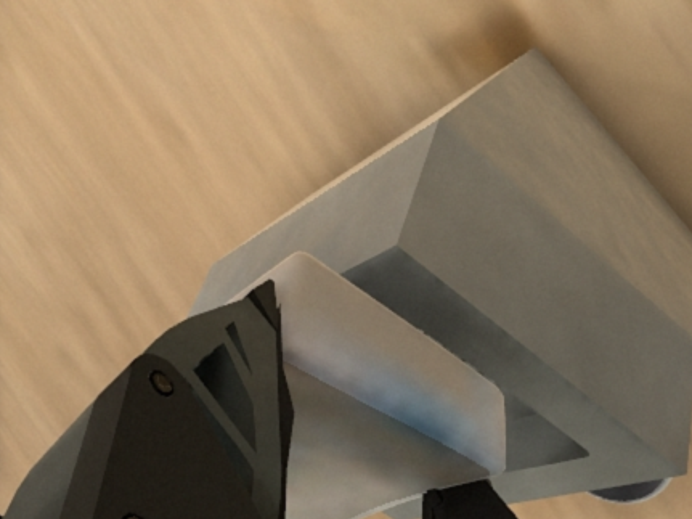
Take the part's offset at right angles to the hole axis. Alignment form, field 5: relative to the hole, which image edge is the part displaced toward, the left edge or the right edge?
Left edge
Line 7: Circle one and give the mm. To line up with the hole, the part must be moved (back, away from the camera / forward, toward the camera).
Back, away from the camera, 28.6 mm
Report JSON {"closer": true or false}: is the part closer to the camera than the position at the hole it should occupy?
{"closer": true}
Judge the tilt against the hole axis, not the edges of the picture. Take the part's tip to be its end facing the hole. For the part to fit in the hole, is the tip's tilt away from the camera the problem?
Yes
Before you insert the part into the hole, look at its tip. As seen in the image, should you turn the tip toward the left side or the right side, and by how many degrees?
The right side, 7 degrees
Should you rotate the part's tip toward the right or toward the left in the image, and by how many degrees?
Toward the right, 7°
